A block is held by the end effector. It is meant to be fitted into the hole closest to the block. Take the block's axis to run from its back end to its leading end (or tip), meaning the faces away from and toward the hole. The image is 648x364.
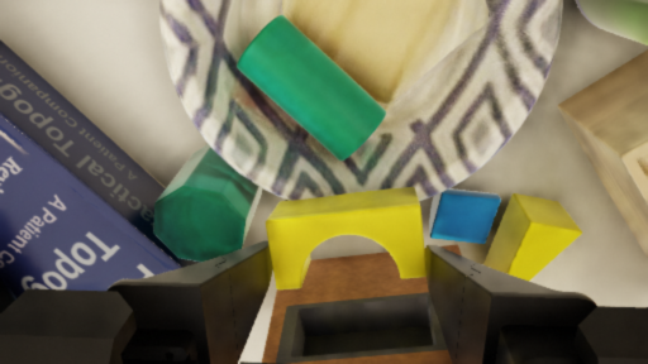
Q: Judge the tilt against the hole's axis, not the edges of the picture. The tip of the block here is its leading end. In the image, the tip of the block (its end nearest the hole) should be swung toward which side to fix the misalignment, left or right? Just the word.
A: right
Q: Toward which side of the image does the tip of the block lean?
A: Left
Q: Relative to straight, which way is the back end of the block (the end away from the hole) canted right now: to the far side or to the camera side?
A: Far side
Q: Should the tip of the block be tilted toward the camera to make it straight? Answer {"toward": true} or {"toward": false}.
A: {"toward": false}
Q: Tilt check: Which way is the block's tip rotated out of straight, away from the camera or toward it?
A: The tip is rotated 12.2° toward the camera.
